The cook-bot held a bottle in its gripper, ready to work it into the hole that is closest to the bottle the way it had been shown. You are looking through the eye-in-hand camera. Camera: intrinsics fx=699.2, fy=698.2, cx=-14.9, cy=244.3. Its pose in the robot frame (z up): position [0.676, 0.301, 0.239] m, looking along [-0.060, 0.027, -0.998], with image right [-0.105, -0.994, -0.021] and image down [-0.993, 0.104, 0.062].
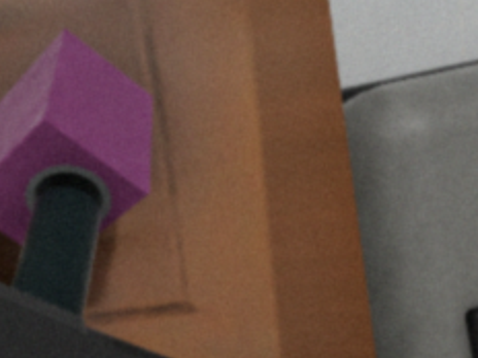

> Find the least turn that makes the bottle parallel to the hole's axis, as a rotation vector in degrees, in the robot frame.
[3, 3, 1]

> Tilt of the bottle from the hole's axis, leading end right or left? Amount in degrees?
right, 2 degrees

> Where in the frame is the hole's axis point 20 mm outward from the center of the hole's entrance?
(59, 248)

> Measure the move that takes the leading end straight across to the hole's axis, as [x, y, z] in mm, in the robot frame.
[-0.3, 0.5, -0.4]

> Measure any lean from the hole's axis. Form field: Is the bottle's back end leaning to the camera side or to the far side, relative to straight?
The back end leans 4° to the far side.

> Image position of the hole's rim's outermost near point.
(72, 172)

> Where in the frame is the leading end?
(67, 210)

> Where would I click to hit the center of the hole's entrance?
(67, 199)

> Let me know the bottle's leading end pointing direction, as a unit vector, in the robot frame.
[0.65, -0.29, -0.70]

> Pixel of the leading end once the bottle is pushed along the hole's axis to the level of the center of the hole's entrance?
(69, 198)

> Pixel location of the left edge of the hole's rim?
(33, 194)

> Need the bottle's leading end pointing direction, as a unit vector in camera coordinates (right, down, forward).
[0.23, -0.72, 0.66]
